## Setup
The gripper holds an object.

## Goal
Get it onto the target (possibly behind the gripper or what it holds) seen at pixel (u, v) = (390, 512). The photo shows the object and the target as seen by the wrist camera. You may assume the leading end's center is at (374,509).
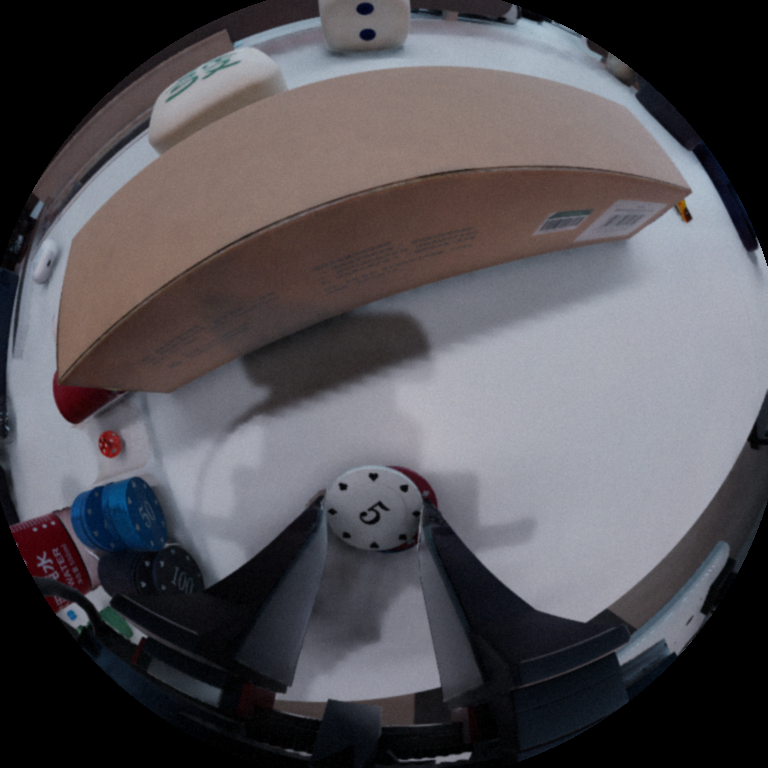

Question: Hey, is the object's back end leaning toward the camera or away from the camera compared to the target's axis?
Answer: Away
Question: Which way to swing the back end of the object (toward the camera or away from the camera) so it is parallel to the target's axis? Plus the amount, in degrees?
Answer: Toward, 7 deg
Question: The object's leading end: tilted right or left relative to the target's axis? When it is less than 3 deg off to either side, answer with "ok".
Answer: ok
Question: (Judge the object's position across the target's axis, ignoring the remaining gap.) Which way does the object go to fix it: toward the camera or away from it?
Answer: Away from the camera, 2.4 mm.
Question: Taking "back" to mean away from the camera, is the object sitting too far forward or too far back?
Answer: too far forward
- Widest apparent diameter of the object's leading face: 98 px
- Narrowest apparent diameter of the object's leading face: 81 px
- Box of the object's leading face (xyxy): [325, 464, 423, 546]
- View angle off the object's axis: 31 deg
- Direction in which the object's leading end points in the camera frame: [0.03, -0.08, 1.00]
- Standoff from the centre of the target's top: 2.8 mm
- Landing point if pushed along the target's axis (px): (374,506)
